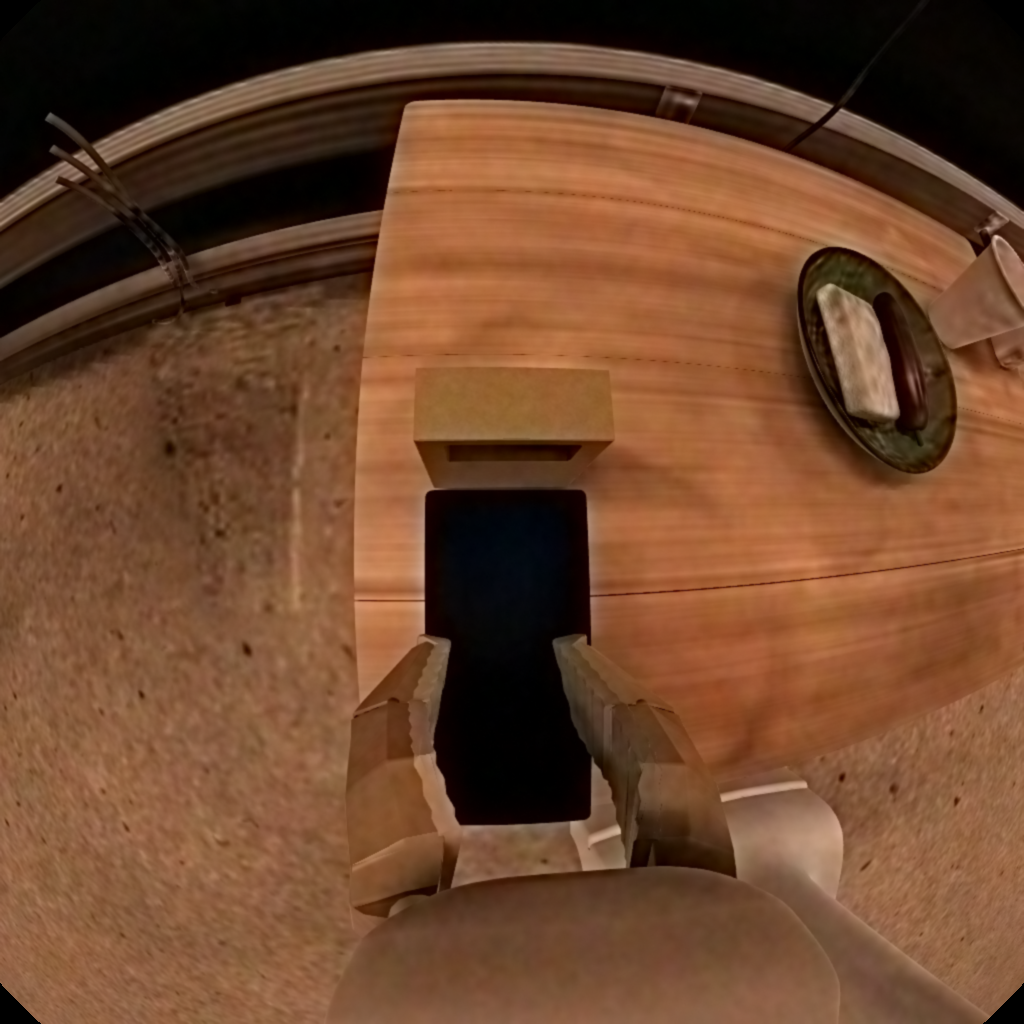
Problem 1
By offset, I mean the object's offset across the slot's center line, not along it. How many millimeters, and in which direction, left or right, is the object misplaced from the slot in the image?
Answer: 3.2 mm, left
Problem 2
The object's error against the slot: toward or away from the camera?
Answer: Toward
